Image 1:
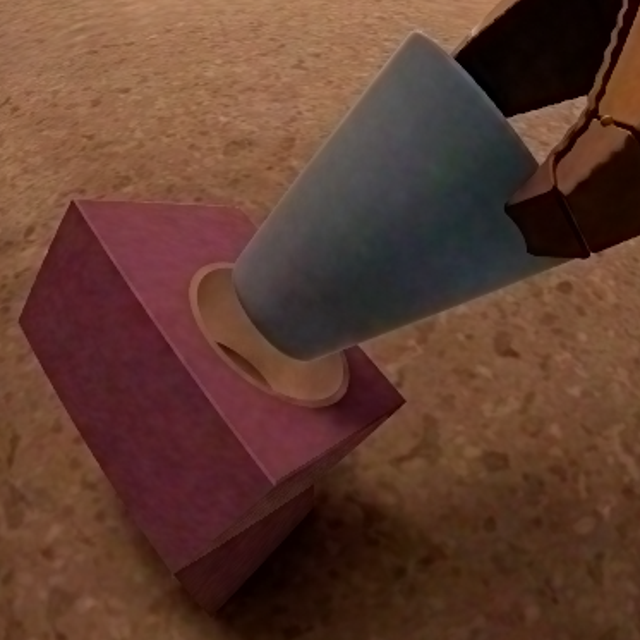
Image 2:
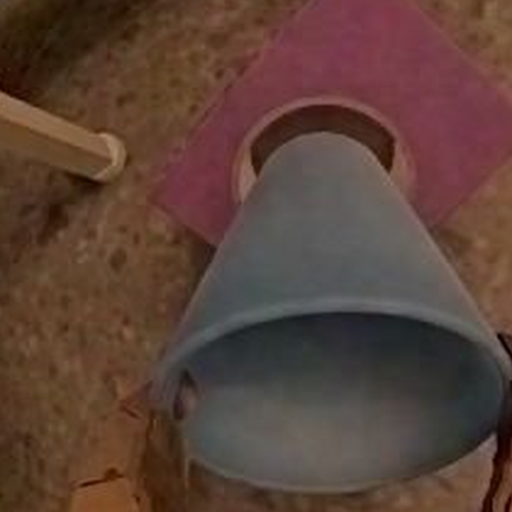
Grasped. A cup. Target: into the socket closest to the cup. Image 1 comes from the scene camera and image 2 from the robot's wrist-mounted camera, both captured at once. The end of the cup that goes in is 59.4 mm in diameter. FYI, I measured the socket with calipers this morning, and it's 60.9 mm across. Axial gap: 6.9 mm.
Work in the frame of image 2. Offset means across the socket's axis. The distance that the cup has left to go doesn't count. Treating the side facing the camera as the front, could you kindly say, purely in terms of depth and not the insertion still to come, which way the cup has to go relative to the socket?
Toward the back
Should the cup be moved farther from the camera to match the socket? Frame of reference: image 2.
Yes
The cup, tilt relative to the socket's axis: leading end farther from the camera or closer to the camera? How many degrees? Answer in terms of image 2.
closer, 13°
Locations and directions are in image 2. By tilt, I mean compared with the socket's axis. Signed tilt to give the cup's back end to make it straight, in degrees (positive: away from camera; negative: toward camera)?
-13°
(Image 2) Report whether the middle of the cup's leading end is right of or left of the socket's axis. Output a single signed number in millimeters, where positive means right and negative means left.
-0.8
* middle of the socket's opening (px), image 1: [273, 329]
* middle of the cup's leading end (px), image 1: [273, 311]
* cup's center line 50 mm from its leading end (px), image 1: [391, 221]
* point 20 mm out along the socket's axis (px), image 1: [307, 289]
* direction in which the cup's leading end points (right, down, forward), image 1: [-0.75, 0.56, 0.35]
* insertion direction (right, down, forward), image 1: [-0.58, 0.68, 0.44]
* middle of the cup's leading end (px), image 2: [321, 182]
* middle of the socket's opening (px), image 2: [324, 186]
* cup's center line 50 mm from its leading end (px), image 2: [326, 288]
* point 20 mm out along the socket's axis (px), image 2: [325, 210]
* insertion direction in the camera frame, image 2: [-0.05, -0.48, 0.88]
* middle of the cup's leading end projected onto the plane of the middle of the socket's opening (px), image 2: [321, 175]
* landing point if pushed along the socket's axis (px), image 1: [262, 324]
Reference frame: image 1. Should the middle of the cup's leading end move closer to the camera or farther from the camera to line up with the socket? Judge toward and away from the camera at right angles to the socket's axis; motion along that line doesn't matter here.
farther
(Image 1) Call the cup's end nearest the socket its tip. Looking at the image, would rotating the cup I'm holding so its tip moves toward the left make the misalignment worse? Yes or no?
Yes
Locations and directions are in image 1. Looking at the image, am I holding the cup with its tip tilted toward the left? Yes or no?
Yes
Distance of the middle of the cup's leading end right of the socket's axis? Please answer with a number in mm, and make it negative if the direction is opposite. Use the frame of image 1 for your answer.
-3.9
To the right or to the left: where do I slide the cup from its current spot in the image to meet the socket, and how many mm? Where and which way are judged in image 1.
To the right, 3.9 mm
